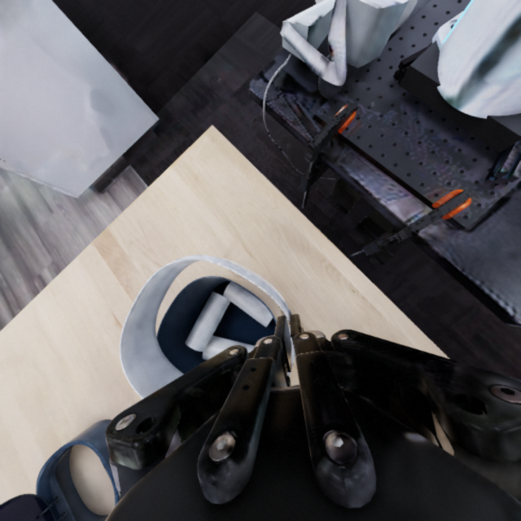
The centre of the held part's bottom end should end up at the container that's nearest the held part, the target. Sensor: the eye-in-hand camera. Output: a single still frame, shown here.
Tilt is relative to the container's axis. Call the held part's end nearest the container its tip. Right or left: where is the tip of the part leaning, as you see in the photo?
left
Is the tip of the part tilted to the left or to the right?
The tip is tilted to the left.
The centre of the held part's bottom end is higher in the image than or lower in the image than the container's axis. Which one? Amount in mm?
higher, 21 mm
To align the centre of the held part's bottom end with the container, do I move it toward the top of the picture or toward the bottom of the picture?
down
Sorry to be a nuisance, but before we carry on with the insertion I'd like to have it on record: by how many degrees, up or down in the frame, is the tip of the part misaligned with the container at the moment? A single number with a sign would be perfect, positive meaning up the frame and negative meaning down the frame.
+9.9°
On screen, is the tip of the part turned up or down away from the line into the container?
up
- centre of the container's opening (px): x=214, y=340
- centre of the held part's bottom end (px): x=220, y=327
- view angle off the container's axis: 27.7°
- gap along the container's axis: 24 mm
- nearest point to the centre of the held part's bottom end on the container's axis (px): x=204, y=348
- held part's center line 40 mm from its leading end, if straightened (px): x=200, y=339
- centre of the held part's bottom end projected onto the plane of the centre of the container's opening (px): x=228, y=321
